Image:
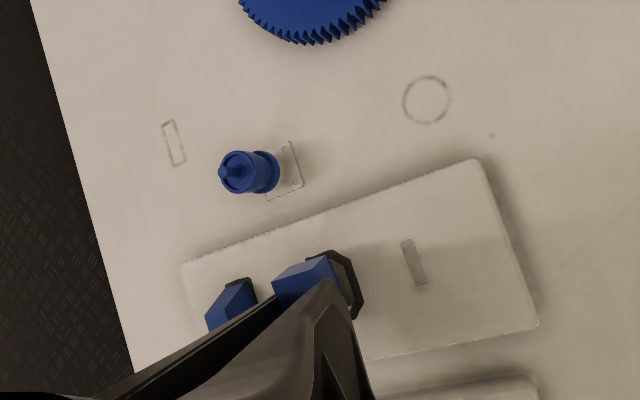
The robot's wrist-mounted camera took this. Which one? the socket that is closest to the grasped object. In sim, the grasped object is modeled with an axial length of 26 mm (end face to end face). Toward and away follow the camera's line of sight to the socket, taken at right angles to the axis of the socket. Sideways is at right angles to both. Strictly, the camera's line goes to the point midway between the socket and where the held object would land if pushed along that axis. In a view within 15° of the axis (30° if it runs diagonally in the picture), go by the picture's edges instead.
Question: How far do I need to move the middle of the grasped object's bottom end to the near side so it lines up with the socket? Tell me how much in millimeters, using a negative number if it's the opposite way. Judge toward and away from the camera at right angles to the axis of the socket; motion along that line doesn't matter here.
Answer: 0
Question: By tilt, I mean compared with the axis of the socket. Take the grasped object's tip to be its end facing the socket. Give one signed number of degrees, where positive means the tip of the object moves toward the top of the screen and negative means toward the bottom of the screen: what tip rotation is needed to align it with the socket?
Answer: -8
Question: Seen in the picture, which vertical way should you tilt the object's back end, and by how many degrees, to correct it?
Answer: Up, 8°
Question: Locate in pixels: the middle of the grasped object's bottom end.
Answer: (326, 283)
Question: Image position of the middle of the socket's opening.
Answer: (335, 286)
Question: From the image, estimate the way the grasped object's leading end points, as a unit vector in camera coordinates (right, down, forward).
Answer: [0.24, -0.11, 0.97]
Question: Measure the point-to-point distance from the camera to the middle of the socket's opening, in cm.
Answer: 14.2 cm
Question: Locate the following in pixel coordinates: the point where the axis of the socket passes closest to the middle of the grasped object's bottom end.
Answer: (330, 289)
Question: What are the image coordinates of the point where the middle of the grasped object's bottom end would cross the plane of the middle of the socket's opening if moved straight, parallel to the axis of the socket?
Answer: (331, 280)
